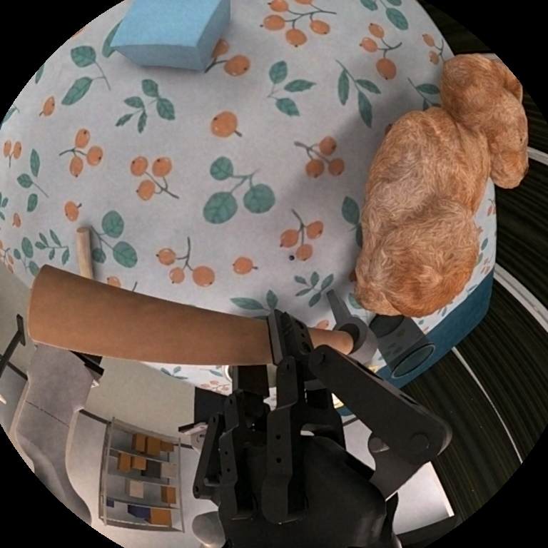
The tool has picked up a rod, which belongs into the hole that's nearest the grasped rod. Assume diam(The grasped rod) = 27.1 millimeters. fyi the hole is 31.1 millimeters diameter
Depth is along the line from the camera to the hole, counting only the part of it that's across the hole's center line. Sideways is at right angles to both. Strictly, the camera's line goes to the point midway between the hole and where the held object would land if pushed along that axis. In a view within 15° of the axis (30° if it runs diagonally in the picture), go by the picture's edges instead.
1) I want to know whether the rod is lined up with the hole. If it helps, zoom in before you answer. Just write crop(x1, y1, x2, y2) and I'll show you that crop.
crop(260, 280, 370, 390)
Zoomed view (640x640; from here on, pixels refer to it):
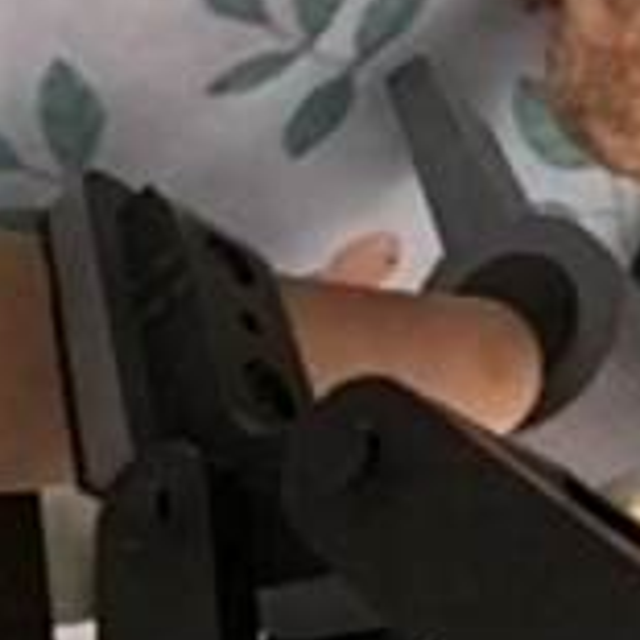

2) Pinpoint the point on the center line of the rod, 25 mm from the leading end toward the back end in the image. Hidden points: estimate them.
(421,371)

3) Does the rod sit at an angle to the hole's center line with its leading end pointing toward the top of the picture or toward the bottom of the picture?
Up

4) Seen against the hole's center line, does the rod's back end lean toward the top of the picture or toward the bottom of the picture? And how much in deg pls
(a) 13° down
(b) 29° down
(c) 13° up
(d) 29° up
a

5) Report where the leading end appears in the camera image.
(475,370)

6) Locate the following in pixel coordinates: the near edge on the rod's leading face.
(529,411)

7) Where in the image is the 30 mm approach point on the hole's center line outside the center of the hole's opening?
(441,262)

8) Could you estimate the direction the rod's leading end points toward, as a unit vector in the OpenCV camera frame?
[0.64, 0.27, 0.72]

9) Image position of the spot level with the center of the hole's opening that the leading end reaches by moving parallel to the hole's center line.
(498,388)

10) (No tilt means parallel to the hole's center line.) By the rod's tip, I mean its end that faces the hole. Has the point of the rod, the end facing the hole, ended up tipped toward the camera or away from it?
Away from it

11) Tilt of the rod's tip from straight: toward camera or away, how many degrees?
Away, 16°

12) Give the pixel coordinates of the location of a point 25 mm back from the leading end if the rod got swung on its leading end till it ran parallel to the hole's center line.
(414,322)

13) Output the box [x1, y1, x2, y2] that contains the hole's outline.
[439, 251, 579, 395]

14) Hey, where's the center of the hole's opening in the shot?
(508,322)

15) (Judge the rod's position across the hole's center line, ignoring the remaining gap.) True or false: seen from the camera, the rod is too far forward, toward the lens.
True

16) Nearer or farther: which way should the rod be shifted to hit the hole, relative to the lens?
Farther

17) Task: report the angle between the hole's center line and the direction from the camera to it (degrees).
34

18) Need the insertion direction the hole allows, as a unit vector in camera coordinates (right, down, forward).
[0.65, 0.56, 0.51]

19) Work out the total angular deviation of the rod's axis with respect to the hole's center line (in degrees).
21
